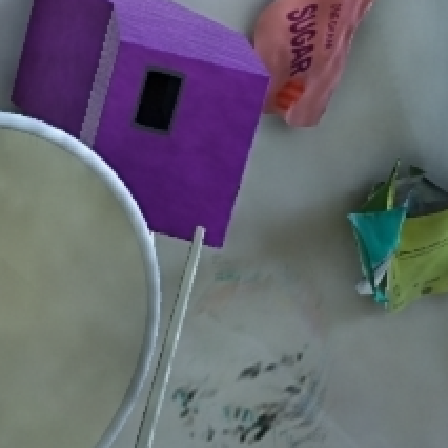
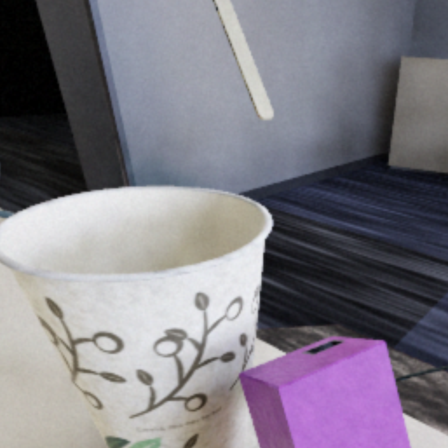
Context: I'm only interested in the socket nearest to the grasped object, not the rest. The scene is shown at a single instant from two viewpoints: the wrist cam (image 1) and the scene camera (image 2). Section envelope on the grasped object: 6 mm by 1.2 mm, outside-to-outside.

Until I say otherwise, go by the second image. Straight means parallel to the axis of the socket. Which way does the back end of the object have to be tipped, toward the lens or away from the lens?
Toward the lens

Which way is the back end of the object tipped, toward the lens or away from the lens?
Away from the lens

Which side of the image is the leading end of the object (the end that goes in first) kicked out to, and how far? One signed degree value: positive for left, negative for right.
-6.4°

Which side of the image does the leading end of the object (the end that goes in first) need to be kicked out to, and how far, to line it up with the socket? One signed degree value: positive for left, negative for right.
6.4°

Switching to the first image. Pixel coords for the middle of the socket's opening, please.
[158, 100]

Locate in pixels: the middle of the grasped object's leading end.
[197, 242]

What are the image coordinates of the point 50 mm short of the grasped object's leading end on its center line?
[151, 416]

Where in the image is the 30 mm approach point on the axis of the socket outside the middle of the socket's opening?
[170, 145]

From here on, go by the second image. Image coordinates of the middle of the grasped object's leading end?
[267, 118]

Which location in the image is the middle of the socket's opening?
[323, 347]

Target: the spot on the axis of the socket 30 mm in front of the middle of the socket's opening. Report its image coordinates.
[302, 264]

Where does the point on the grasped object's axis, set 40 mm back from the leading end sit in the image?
[224, 8]

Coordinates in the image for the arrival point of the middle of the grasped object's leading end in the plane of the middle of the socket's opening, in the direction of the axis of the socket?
[326, 345]

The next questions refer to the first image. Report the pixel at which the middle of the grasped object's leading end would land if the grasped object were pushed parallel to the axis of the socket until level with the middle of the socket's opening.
[157, 93]

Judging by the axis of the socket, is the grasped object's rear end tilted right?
No
